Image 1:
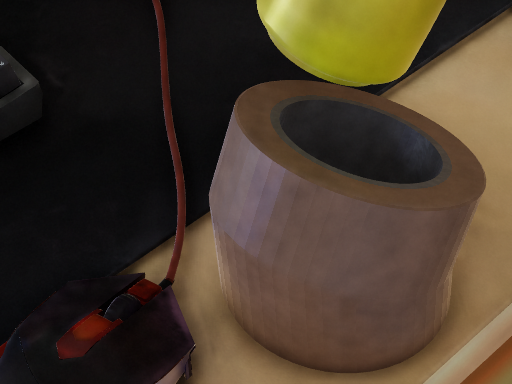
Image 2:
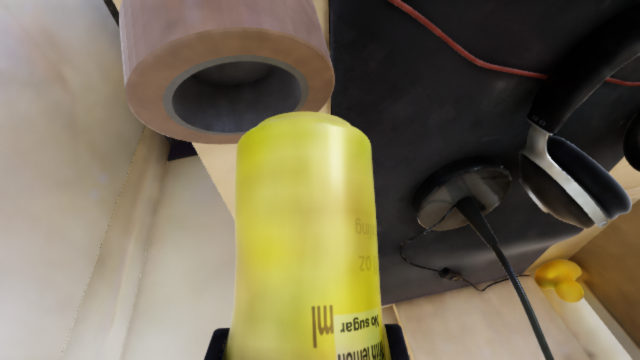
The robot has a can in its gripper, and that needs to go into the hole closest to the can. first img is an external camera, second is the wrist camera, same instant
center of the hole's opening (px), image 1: x=361, y=139
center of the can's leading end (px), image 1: x=323, y=46
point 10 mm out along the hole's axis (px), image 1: x=369, y=117
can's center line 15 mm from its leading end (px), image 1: x=340, y=16
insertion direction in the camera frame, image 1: [-0.27, 0.85, 0.45]
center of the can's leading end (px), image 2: x=304, y=135
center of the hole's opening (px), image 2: x=241, y=103
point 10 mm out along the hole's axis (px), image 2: x=244, y=120
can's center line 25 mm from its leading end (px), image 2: x=305, y=182
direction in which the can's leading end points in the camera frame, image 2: [-0.02, -0.96, 0.27]
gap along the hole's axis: 27.1 mm
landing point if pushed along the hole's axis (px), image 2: x=293, y=89
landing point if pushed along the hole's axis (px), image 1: x=304, y=107
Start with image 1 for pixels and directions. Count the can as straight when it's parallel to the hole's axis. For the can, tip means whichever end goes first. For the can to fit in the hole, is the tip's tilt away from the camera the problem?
Yes
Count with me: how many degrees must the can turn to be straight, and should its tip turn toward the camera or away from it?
8 degrees, toward the camera.
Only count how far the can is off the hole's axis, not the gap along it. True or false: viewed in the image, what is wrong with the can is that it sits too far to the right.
False
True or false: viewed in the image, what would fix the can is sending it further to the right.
True
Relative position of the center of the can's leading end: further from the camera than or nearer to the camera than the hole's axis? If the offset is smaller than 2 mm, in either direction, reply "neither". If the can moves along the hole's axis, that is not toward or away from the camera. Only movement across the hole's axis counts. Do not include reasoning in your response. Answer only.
further
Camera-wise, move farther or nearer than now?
Nearer
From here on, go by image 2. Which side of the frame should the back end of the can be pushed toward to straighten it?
Right
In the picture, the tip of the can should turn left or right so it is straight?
left
